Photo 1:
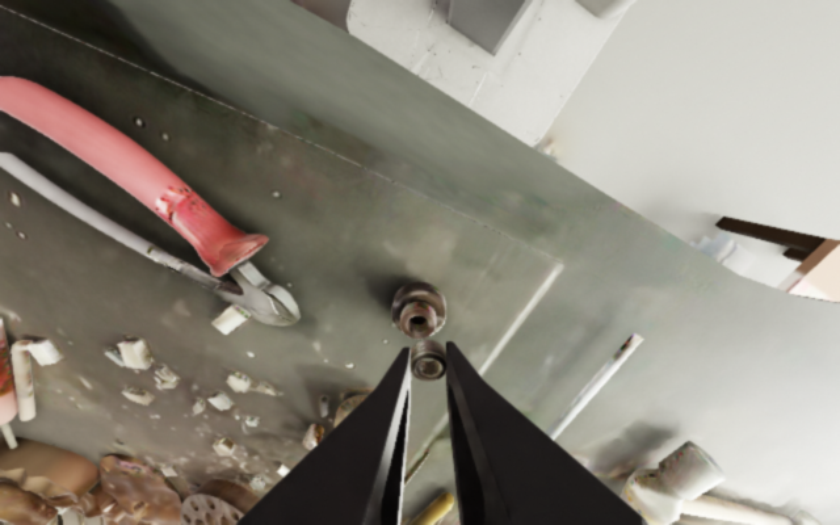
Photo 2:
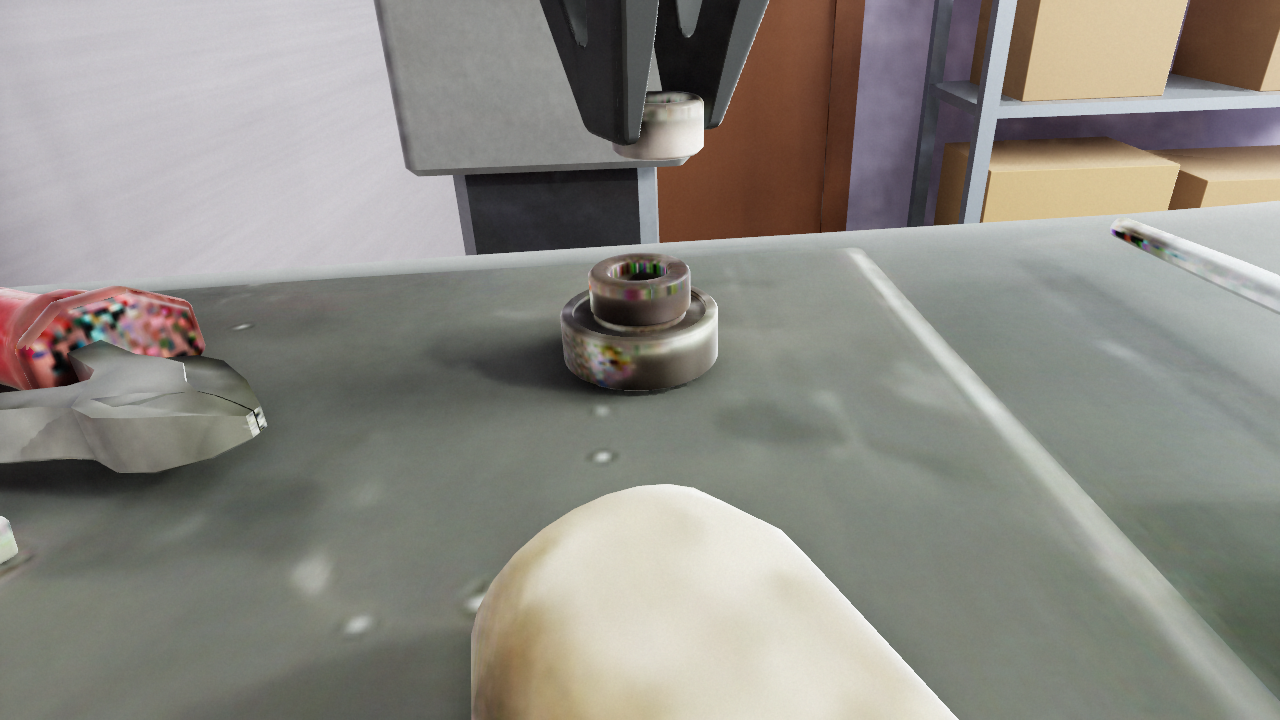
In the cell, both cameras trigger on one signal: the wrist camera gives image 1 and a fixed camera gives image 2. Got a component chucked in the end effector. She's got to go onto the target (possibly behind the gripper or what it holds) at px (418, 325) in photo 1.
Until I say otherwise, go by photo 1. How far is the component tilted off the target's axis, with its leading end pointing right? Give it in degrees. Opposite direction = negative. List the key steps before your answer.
Leading end at (428, 352)
10 mm back along its center line: (428, 370)
If it were straight, that would be at (428, 370)
The difference has a component of 0.3 px right
At about 2.47 px/mm, that's 0.3 / 2.47 = 0.1 mm
Its back end leans asin(0.1 / 10) = 1° that way, so its leading end points left
Answer: -1

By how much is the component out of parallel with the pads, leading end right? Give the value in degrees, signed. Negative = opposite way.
0

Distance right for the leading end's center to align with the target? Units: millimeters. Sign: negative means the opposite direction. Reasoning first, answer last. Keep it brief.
Leading end at (428, 352), target at (418, 325)
Gap along the axis ≈ 20.6 mm
Pushed straight on, it lands at (428, 324)
Its miss has a component of 9.9 px right
Scale that way ≈ 1.95 px/mm
Offset = 9.9 / 1.95 = 5.1 mm
Answer: -5.1
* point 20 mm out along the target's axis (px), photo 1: (416, 352)
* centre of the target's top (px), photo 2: (638, 268)
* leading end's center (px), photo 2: (657, 150)
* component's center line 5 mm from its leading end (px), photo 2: (657, 121)
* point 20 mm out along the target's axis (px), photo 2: (633, 159)
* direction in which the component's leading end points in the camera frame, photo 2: [0.03, 0.88, 0.48]
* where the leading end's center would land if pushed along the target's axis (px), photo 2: (661, 261)

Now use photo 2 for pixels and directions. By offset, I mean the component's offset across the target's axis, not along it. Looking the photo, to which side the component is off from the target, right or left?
Right

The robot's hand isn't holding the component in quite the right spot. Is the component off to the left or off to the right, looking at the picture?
It's off to the right.
